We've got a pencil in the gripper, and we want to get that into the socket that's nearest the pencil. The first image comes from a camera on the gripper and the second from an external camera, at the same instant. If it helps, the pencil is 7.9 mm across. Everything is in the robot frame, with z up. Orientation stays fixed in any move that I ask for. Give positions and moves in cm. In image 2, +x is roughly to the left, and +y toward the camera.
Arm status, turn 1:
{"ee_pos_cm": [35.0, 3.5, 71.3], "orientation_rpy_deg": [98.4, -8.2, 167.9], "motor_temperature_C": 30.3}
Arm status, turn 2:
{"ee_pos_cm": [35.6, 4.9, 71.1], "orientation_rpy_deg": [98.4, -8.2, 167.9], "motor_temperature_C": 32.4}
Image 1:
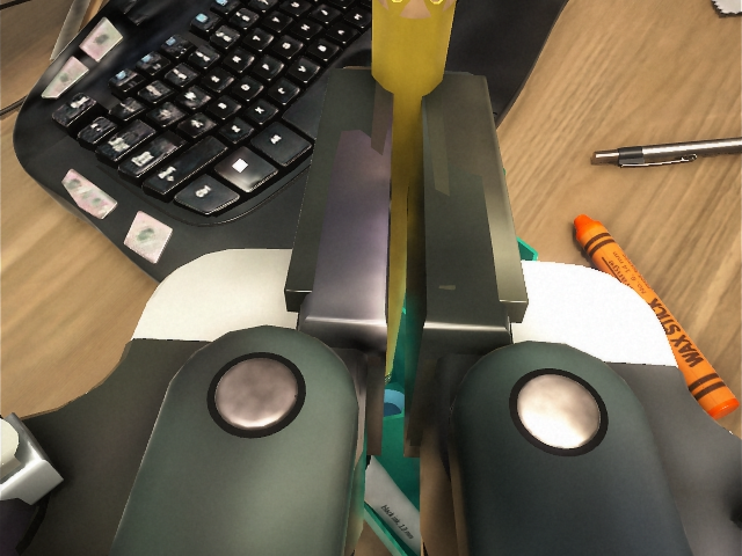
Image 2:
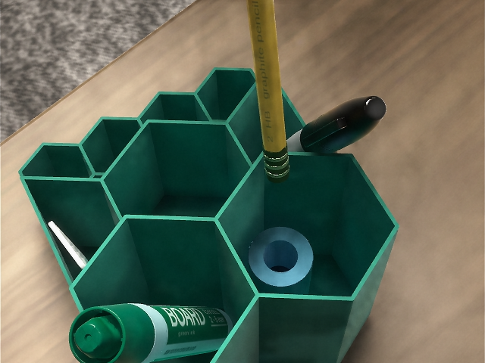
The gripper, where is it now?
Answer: [35.6, 4.9, 71.1]
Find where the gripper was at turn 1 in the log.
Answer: [35.0, 3.5, 71.3]
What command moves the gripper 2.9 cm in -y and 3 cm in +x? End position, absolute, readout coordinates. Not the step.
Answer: [38.6, 2.0, 71.1]
